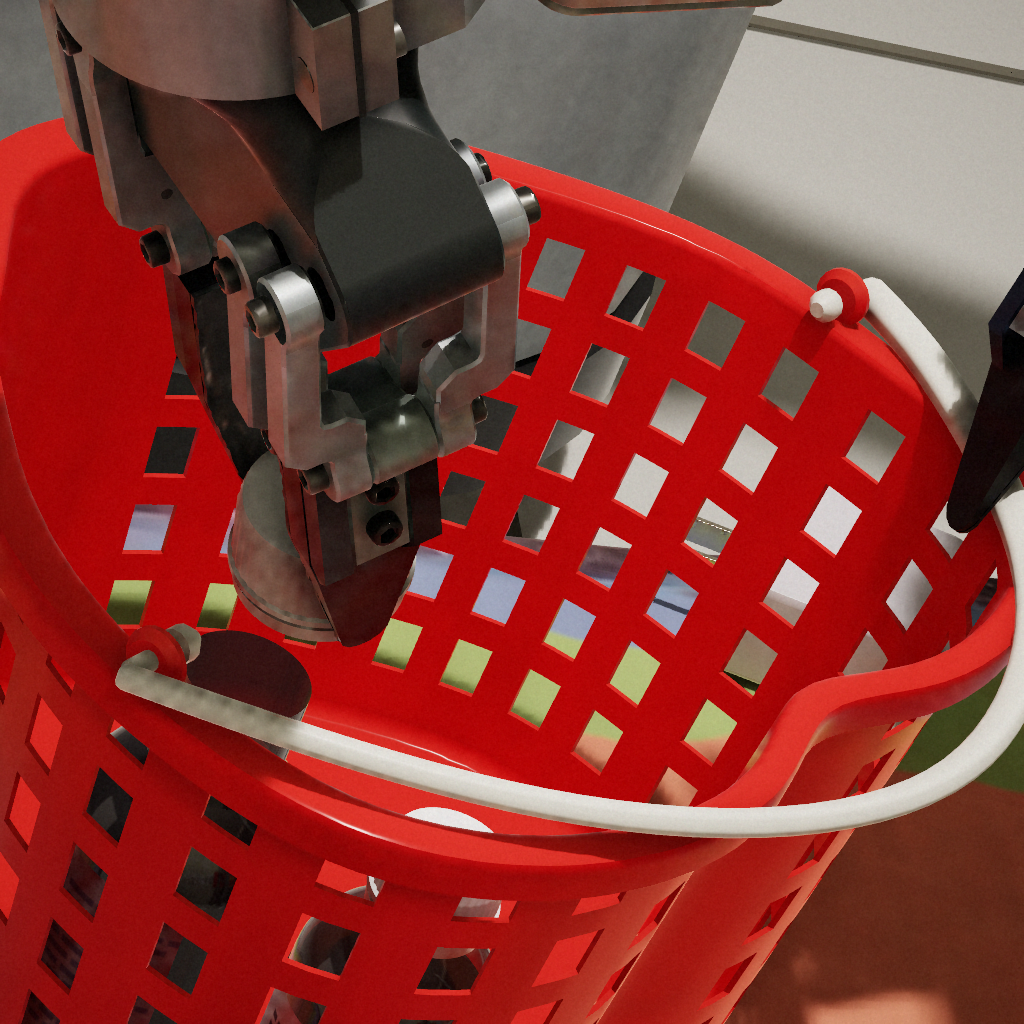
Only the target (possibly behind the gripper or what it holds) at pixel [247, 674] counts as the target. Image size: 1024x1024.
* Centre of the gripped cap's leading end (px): [319, 575]
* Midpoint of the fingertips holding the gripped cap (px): [320, 572]
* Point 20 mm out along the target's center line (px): [283, 582]
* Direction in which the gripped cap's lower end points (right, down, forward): [-0.12, 0.67, 0.74]
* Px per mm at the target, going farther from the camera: 3.8
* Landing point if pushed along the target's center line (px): [285, 661]
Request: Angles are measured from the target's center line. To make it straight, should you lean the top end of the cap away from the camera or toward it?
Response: away
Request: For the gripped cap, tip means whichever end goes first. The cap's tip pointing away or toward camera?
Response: away
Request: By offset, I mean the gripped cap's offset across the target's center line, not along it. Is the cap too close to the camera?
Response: No.
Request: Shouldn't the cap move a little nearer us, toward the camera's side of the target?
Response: Yes
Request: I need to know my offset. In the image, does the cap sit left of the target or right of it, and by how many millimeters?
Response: Right of it, 5 mm
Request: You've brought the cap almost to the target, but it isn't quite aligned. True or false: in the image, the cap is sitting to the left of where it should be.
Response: False
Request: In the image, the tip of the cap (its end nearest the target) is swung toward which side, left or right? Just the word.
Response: right
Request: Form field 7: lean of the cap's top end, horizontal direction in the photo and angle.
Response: Left, 9°
